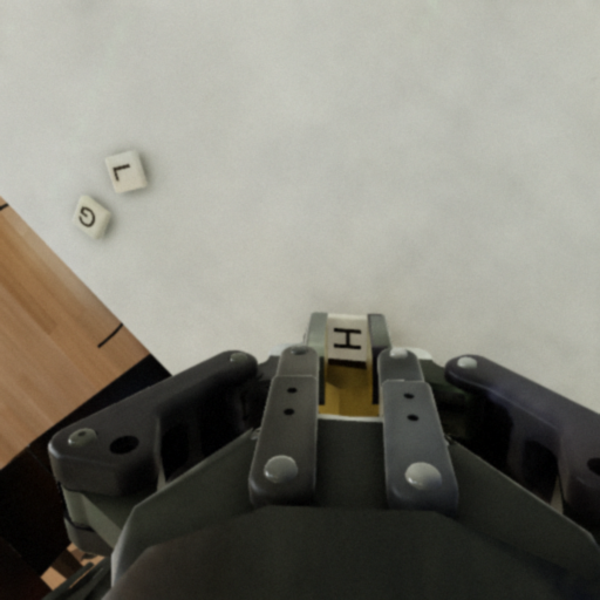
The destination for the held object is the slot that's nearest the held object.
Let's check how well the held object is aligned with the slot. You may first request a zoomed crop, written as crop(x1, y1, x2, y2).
crop(310, 280, 430, 400)
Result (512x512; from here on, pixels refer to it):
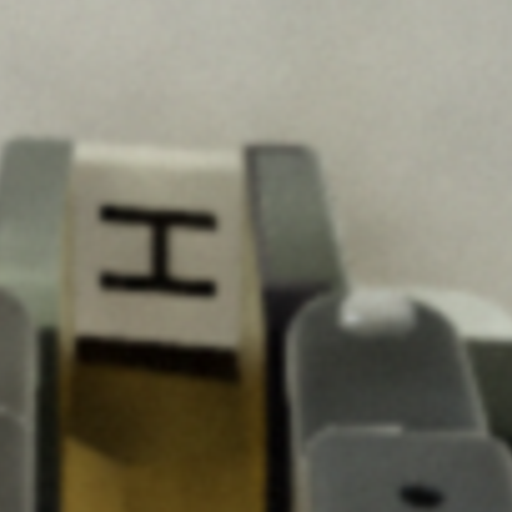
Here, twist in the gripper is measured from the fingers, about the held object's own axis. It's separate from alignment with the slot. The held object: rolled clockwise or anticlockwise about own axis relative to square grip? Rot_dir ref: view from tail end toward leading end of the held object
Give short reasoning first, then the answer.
Across its leading end, its midline runs from [68, 326] to [260, 343]
Square in the fingers, that would run from [67, 332] to [261, 336]
So it's rolled about 8° clockwise
Answer: Clockwise
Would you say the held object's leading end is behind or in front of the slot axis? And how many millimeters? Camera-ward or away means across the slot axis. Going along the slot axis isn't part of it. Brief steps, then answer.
Leading end at [163, 334], slot at [170, 354]
Gap along the axis ≈ 0.5 mm
Pushed straight in, it lands at [163, 338]
Its miss has a component of 14.9 px away from the viewer
Scale that way ≈ 5.01 px/mm
Offset = 14.9 / 5.01 = 3.0 mm
Answer: 3.0 mm behind
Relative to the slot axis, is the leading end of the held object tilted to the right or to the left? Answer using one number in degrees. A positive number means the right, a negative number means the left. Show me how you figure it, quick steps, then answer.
Leading end at [163, 334]
10 mm back along its center line: [164, 241]
If it were straight, that would be at [166, 241]
The difference has a component of 2.2 px to the left
At about 10.53 px/mm, that's 2.2 / 10.53 = 0.2 mm
Its tail end leans asin(0.2 / 10) = 1° that way, so its leading end points to the right
Answer: +1
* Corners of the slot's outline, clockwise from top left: [72, 323], [285, 351], [274, 386], [55, 356]
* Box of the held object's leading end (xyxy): [64, 315, 263, 354]
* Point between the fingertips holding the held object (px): [161, 219]
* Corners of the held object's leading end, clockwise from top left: [73, 315], [263, 331], [258, 354], [64, 337]
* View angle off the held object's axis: 62 deg
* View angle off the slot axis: 61 deg
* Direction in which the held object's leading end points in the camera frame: [0.03, 0.94, 0.34]
